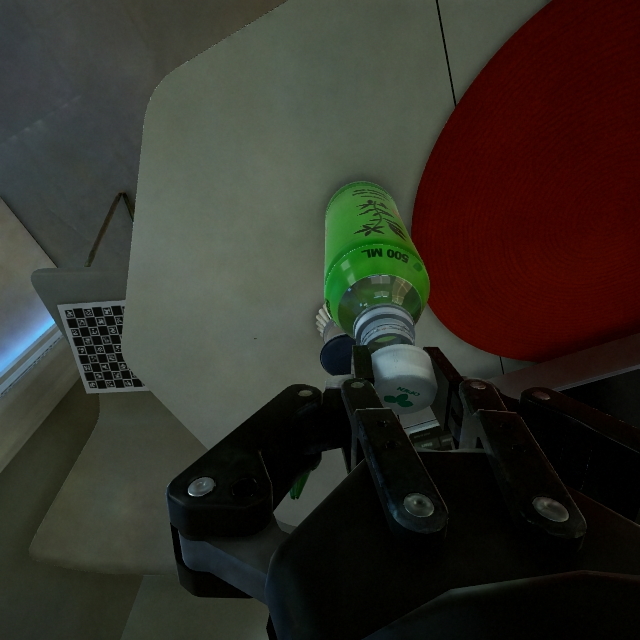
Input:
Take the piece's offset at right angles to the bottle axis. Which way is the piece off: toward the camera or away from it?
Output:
Toward the camera, 3.2 mm.
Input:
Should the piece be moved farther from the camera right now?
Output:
Yes
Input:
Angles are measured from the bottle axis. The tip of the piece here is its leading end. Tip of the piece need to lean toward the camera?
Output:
No
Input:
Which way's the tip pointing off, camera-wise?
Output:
Toward the camera.
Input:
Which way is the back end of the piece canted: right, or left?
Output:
It's canted left.
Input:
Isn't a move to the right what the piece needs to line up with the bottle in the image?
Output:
No
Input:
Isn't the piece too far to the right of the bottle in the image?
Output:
Yes
